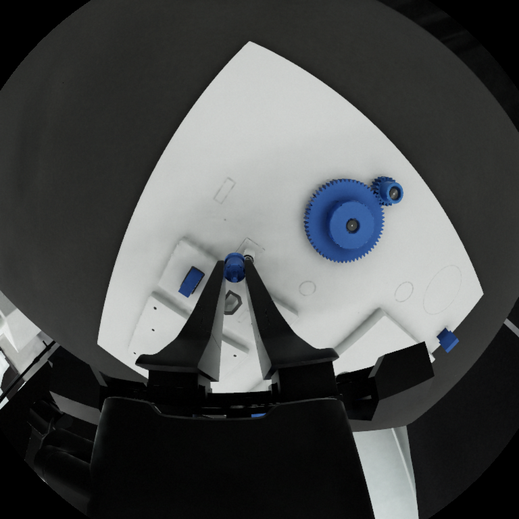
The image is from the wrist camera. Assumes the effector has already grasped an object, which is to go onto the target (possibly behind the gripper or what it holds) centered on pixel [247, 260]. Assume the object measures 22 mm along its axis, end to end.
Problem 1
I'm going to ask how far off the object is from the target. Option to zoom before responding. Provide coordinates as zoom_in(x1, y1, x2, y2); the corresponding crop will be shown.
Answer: zoom_in(200, 210, 300, 310)
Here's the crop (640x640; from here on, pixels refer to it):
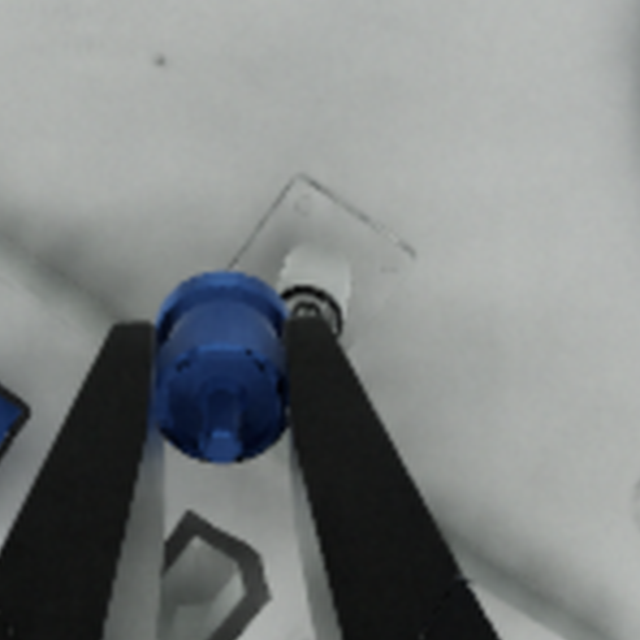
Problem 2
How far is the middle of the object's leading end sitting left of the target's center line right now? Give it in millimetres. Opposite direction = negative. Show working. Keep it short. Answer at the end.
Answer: Leading end at [224, 330], target at [304, 322]
Gap along the axis ≈ 5.6 mm
Pushed straight on, it lands at [231, 311]
Its miss has a component of 72.9 px left
Scale that way ≈ 9.16 px/mm
Offset = 72.9 / 9.16 = 8.0 mm
Final answer: 8.0
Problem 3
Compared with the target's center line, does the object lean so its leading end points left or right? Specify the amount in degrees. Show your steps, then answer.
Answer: Leading end at [224, 330]
20 mm back along its center line: [221, 434]
If it were straight, that would be at [192, 412]
The difference has a component of 34.4 px right
At about 10.81 px/mm, that's 34.4 / 10.81 = 3.2 mm
Its back end leans asin(3.2 / 20) = 9° that way, so its leading end points left
Final answer: 9° left
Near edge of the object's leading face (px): [243, 270]
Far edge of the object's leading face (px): [205, 388]
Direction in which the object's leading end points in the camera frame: [-0.09, -0.47, 0.88]
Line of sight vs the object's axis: 29°
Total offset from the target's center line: 8.1 mm
